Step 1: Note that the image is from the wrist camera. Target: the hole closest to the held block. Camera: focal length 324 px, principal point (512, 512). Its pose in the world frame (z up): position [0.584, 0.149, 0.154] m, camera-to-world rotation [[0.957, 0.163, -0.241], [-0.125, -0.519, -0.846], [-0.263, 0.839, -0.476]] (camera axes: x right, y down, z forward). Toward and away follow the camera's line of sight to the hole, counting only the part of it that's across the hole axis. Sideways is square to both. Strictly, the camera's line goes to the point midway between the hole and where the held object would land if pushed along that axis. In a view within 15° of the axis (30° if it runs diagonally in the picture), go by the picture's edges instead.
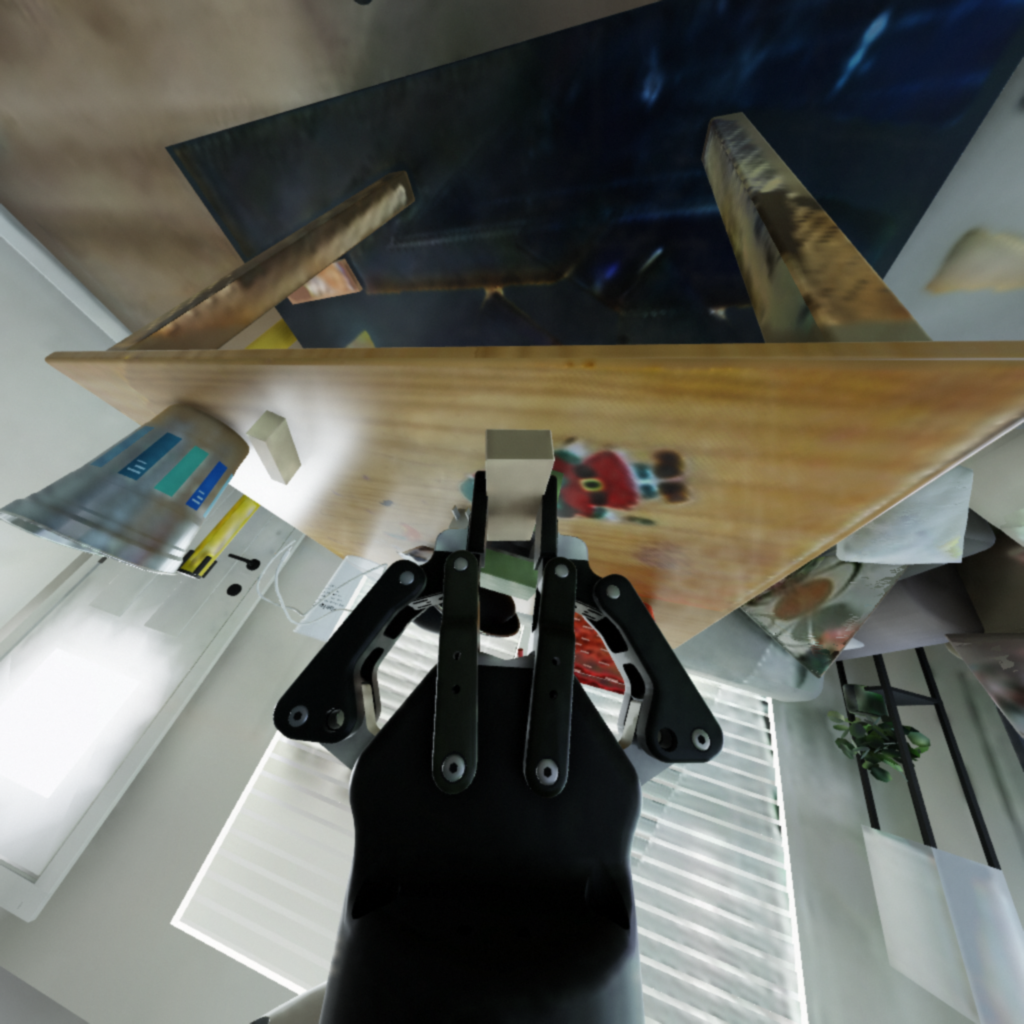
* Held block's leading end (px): (508, 529)
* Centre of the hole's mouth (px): (515, 540)
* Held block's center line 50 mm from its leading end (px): (514, 481)
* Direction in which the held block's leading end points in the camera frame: [-0.06, 0.45, 0.89]
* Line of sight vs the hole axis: 24.0°
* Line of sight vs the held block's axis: 23.8°
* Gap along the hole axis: 9 mm
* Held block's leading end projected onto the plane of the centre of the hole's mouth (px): (506, 535)

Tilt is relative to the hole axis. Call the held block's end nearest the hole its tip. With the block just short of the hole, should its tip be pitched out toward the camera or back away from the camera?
Out toward the camera

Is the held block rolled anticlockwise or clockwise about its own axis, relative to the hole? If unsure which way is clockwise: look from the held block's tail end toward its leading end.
Anticlockwise

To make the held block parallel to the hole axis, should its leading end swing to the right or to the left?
Left

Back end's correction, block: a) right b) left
a

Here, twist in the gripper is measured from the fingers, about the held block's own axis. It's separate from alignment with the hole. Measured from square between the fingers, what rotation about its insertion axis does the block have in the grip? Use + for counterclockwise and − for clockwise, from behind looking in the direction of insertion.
5.4°

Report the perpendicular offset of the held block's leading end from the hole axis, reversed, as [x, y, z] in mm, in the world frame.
[5.9, -1.8, 1.2]

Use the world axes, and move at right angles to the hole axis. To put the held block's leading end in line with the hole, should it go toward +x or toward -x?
+x

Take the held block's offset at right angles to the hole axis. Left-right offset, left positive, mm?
6 mm

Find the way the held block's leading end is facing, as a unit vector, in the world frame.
[-0.20, -0.98, -0.03]
